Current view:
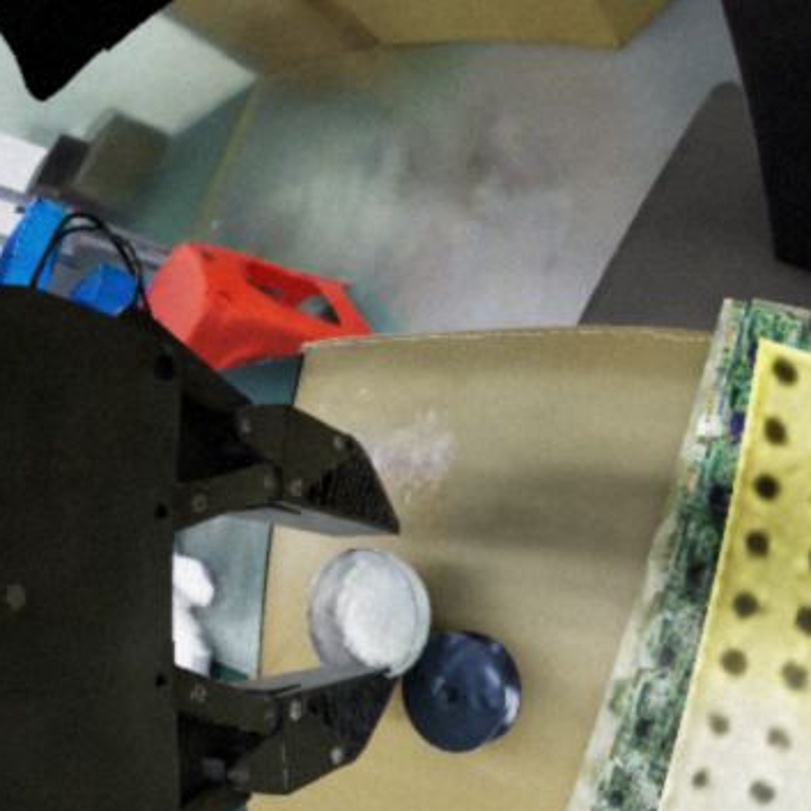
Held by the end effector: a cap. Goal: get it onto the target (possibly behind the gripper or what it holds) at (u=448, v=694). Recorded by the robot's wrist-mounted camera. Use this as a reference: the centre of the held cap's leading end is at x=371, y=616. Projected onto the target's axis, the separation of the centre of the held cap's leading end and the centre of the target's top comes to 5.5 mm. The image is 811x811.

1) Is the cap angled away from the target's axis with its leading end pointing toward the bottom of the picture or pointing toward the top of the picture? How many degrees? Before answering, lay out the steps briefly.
Leading end at x=371, y=616
10 mm back along its center line: x=356, y=617
If it were straight, that would be at x=352, y=617
The difference has a component of 0.9 px toward the bottom of the picture
At about 2.99 px/mm, that's 0.9 / 2.99 = 0.3 mm
Its back end leans asin(0.3 / 10) = 2° that way, so its leading end points toward the top of the picture
Answer: 2 degrees up

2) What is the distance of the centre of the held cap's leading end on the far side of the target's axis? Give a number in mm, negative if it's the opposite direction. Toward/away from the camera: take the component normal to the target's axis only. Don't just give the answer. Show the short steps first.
Leading end at x=371, y=616, target at x=448, y=694
Gap along the axis ≈ 5.5 mm
Pushed straight on, it lands at x=381, y=615
Its miss has a component of 55.5 px to the far side
Scale that way ≈ 2.27 px/mm
Offset = 55.5 / 2.27 = 24.4 mm
Answer: 24.4

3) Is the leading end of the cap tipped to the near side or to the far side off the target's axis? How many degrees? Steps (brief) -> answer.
Leading end at x=371, y=616
10 mm back along its center line: x=356, y=617
If it were straight, that would be at x=352, y=617
The difference has a component of 3.7 px to the near side
At about 2.15 px/mm, that's 3.7 / 2.15 = 1.7 mm
Its back end leans asin(1.7 / 10) = 10° that way, so its leading end points to the far side
Answer: 10 degrees to the far side

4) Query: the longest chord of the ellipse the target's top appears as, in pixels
121

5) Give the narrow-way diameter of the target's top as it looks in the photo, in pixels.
98

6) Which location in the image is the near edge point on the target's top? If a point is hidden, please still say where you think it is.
x=501, y=688

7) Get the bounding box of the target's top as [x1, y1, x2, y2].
[401, 633, 501, 753]

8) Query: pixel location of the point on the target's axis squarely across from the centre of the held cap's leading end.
x=439, y=696
